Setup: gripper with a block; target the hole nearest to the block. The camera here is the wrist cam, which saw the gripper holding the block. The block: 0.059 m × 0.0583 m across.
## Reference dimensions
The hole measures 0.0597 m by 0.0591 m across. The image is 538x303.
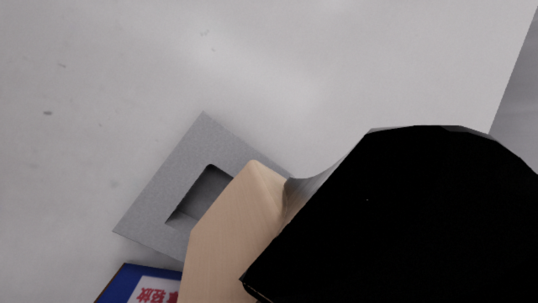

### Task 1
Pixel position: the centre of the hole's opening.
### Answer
[218, 210]
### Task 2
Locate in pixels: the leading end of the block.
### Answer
[257, 212]
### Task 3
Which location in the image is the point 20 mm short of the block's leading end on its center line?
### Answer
[265, 237]
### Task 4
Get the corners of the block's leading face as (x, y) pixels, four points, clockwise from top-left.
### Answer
[251, 154], [312, 196], [262, 254], [190, 231]
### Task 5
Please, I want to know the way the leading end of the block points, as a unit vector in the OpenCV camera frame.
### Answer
[-0.30, -0.34, 0.89]
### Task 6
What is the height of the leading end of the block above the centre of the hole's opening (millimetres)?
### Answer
35.2 mm
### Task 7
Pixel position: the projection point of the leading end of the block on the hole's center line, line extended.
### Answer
[213, 235]
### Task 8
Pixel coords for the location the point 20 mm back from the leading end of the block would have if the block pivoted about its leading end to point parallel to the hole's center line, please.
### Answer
[263, 229]
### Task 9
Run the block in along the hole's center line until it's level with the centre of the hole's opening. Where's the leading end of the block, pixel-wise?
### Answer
[251, 193]
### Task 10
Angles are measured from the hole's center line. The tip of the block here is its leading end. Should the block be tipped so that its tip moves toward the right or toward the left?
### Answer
Its tip should move toward the right.
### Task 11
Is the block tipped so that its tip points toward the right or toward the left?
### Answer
Its tip points toward the left.
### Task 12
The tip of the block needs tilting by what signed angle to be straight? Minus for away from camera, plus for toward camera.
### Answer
-15°
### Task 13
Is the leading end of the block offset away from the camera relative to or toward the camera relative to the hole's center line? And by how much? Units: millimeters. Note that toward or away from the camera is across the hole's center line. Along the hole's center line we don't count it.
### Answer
Toward, 11.7 mm
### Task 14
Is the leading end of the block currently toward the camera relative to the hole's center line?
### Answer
Yes
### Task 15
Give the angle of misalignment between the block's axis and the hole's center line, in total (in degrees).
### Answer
15 deg
